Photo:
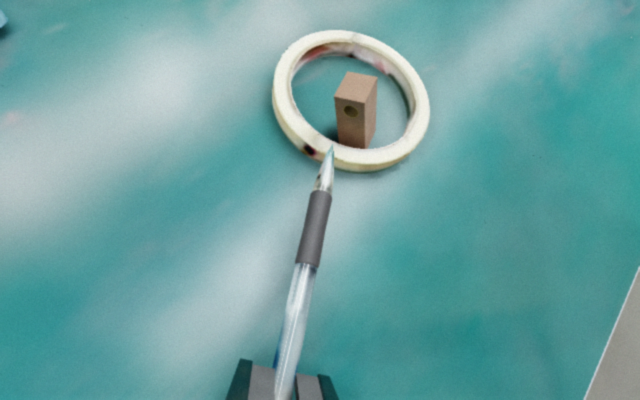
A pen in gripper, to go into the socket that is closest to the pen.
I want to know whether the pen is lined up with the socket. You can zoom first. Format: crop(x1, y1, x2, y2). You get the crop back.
crop(270, 80, 410, 220)
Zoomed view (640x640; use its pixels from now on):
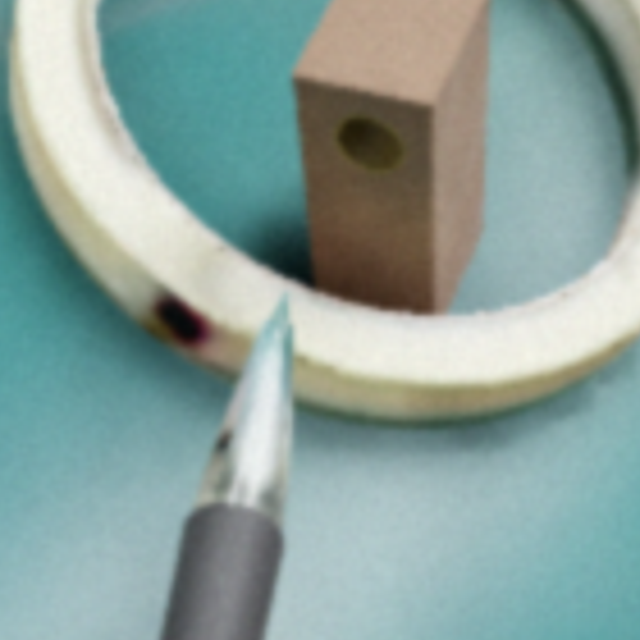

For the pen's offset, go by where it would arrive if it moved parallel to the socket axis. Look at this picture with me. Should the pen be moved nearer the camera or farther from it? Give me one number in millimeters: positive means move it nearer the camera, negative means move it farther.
-3 mm

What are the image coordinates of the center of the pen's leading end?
(285, 294)

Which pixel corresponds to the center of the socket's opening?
(369, 144)

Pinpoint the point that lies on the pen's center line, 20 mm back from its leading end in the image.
(248, 468)

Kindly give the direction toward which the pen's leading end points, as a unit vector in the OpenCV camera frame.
[0.19, -0.89, 0.42]

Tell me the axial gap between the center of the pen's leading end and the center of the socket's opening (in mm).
24

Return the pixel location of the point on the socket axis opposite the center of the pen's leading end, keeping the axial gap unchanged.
(284, 310)

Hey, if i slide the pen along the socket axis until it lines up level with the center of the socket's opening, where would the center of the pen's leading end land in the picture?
(371, 126)

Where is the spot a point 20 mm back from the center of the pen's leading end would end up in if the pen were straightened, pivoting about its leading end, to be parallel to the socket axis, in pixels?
(203, 452)

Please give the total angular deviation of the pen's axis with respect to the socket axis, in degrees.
13
